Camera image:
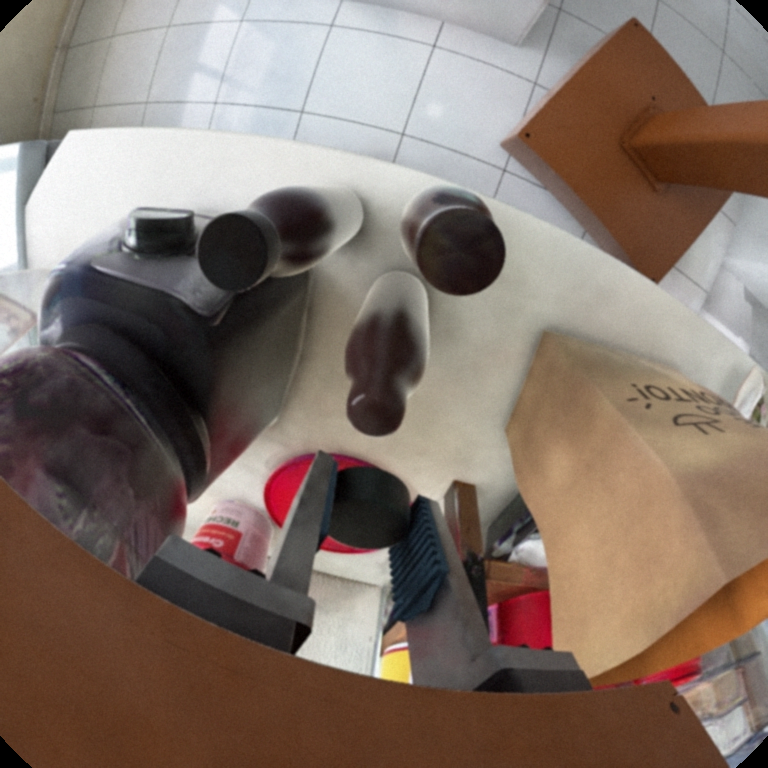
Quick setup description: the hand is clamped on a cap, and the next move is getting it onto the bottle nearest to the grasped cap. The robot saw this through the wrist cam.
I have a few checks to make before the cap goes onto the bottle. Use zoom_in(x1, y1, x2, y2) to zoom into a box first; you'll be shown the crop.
zoom_in(250, 340, 490, 580)
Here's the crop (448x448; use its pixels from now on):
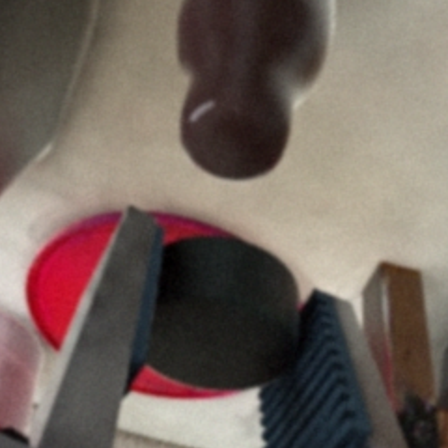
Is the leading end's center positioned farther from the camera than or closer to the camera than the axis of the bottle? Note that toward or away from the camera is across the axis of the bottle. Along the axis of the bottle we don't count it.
farther
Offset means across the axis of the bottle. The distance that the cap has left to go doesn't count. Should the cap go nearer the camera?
Yes
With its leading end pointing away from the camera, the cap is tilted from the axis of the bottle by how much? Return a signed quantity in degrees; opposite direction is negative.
-2
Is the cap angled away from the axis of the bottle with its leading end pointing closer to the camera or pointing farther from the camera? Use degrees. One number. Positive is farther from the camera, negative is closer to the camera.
-2
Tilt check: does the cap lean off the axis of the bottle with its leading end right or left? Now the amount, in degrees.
0°
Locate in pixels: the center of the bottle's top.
[231, 147]
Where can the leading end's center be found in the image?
[219, 288]
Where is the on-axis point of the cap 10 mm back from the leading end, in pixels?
[212, 328]
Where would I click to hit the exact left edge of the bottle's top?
[185, 139]
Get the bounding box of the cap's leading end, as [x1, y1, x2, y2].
[141, 233, 299, 335]
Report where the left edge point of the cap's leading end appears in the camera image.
[141, 273]
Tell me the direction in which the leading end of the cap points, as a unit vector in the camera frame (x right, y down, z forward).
[0.10, -0.54, 0.84]
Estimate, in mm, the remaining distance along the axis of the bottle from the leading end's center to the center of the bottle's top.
36.8 mm
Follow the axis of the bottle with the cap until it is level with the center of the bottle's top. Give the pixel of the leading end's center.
[240, 173]
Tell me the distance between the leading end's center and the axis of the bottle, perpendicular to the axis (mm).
7.7
